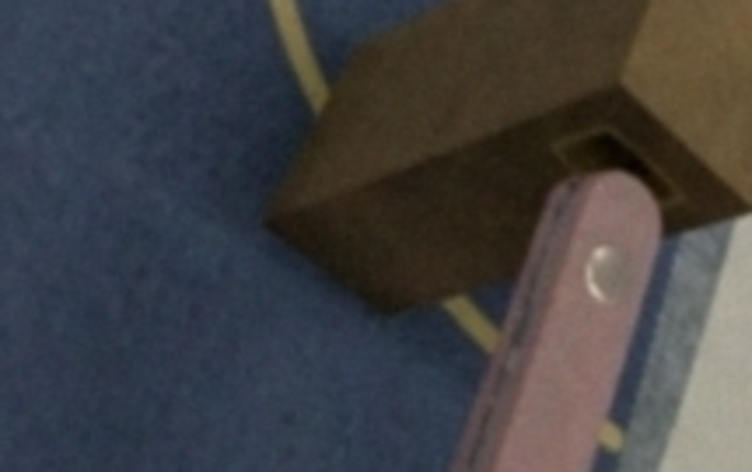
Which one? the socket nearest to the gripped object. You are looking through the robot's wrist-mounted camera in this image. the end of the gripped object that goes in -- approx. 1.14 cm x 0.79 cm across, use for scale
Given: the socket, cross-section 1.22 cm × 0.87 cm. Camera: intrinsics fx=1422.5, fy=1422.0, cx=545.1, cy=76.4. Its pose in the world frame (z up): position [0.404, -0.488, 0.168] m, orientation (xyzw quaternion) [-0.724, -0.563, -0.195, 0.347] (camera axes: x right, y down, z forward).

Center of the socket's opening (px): (617, 172)
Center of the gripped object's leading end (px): (616, 182)
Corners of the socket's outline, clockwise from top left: (555, 150), (609, 130), (680, 195), (625, 212)
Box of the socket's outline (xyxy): [555, 130, 680, 212]
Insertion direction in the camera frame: [0.30, -0.74, 0.60]
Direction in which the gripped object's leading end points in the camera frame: [0.31, -0.82, 0.48]
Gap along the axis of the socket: 5 mm
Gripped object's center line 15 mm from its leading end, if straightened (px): (575, 297)
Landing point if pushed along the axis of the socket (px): (627, 150)
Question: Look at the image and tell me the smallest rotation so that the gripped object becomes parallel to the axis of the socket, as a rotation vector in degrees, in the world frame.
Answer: [-5, -4, -6]
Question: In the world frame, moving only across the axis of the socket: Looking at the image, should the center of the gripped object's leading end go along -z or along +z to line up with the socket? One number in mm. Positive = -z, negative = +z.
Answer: 4
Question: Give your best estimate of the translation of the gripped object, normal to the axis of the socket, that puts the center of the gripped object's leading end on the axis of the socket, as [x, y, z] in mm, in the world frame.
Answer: [1.9, 1.8, -4.0]
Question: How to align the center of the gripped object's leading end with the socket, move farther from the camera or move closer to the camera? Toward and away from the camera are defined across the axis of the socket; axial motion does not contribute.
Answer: Farther
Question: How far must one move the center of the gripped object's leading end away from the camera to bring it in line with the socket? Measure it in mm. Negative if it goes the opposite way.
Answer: 5
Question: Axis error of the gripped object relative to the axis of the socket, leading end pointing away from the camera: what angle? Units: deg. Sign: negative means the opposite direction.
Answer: -9
